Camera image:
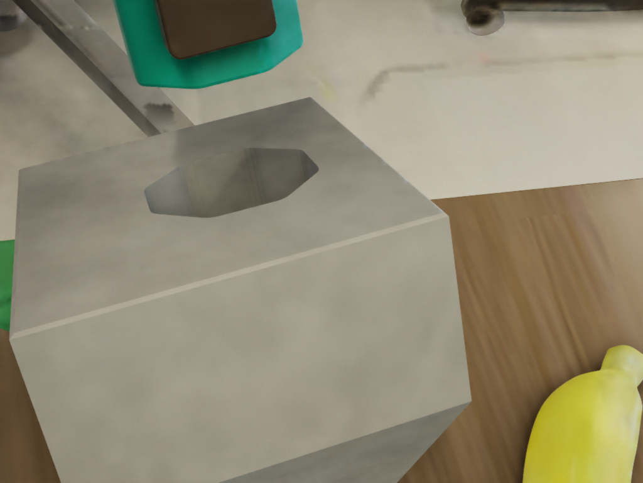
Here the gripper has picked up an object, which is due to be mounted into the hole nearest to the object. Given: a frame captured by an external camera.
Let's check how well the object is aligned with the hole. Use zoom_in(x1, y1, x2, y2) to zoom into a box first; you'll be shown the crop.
zoom_in(90, 0, 480, 390)
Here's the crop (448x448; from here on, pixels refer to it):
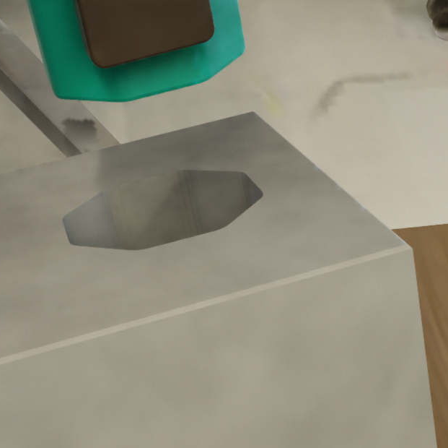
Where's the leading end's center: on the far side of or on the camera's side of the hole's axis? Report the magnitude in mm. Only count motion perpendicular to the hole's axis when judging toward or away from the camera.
far side, 0.7 mm
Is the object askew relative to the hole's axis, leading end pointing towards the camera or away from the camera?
away
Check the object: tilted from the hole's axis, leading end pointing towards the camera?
no
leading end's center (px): (145, 64)
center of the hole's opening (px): (161, 206)
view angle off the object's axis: 72 deg
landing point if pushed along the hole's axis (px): (175, 202)
